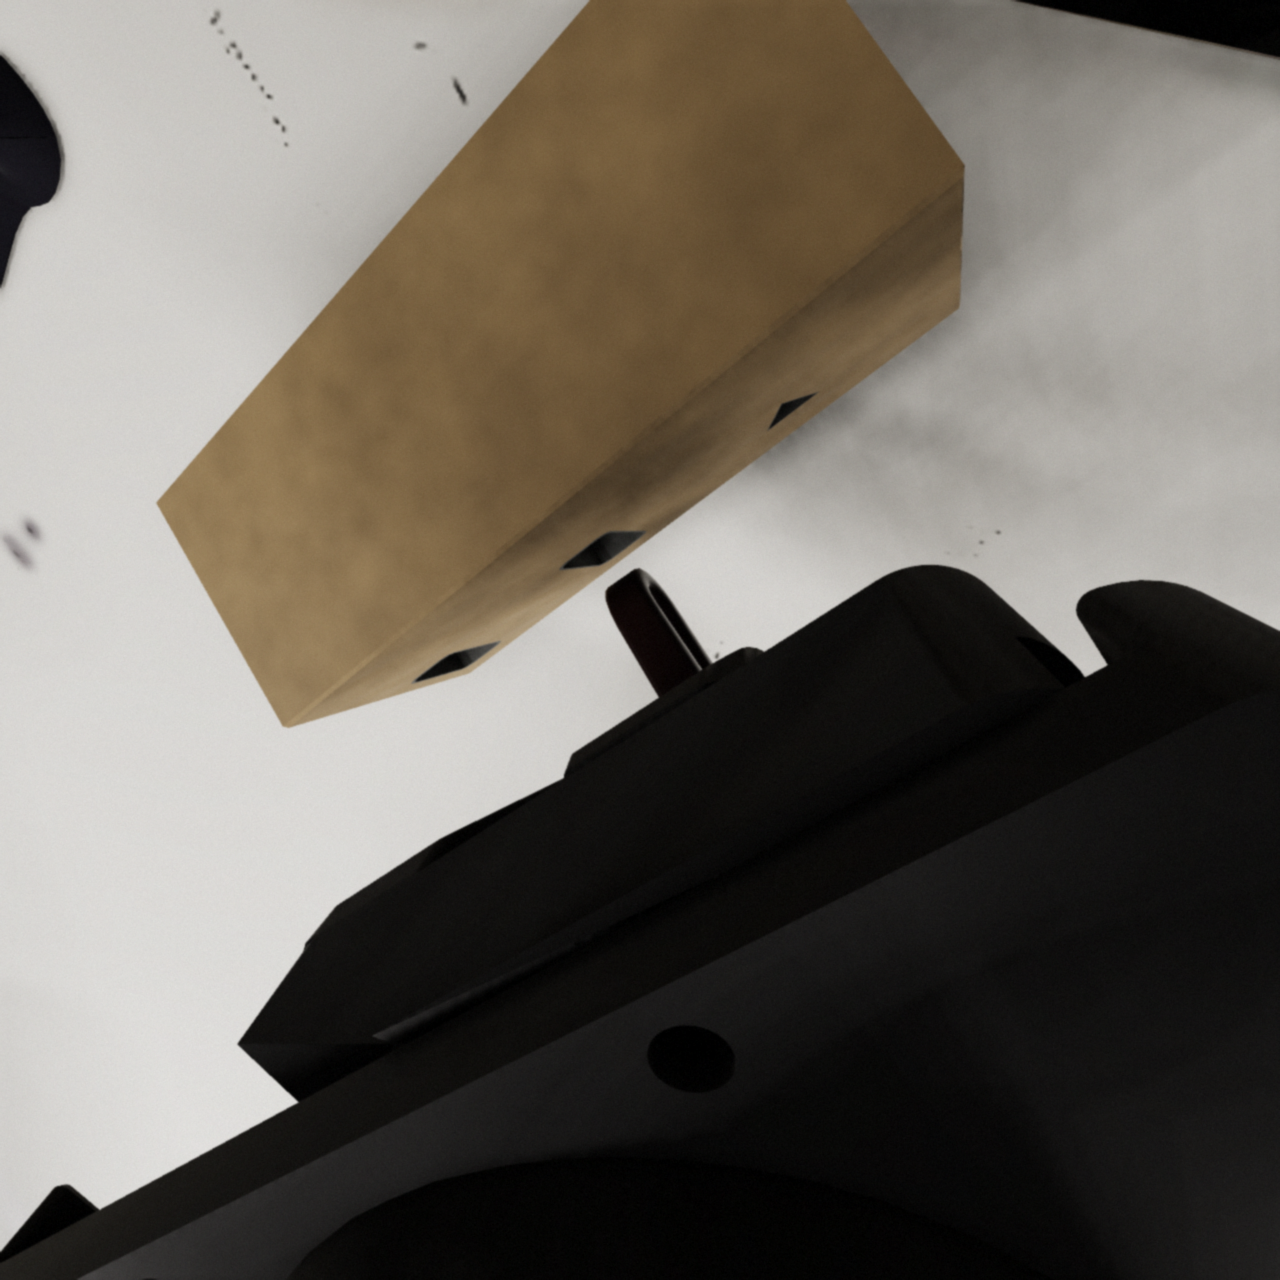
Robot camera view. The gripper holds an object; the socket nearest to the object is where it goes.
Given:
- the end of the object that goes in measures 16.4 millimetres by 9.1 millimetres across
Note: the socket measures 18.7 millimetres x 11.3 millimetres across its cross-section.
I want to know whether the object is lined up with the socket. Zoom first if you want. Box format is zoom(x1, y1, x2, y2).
zoom(500, 510, 690, 700)
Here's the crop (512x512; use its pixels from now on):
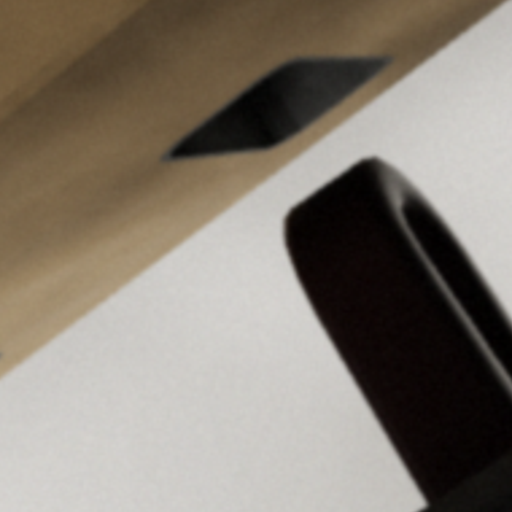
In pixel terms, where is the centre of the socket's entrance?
[282, 107]
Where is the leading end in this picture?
[331, 180]
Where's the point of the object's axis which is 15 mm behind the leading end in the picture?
[447, 367]
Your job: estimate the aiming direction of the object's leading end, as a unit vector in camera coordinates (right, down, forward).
[-0.52, -0.84, 0.11]
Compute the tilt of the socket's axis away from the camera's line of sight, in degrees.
78°
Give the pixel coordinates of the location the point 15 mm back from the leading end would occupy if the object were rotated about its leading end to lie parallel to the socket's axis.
[448, 366]
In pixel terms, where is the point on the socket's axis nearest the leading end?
[331, 186]
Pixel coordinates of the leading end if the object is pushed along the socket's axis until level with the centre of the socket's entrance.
[280, 100]
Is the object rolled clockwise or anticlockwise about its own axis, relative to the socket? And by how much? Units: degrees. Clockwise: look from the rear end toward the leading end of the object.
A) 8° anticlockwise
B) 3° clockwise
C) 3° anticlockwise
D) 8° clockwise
D
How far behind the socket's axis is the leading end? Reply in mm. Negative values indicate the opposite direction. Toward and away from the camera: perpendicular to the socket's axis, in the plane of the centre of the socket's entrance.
-2
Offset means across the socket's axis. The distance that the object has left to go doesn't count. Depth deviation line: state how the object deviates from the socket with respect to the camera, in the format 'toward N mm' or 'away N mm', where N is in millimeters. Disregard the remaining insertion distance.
toward 2 mm
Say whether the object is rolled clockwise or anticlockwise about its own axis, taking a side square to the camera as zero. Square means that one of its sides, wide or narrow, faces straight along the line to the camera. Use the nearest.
anticlockwise
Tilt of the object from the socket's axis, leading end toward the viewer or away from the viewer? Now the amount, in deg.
away, 1°
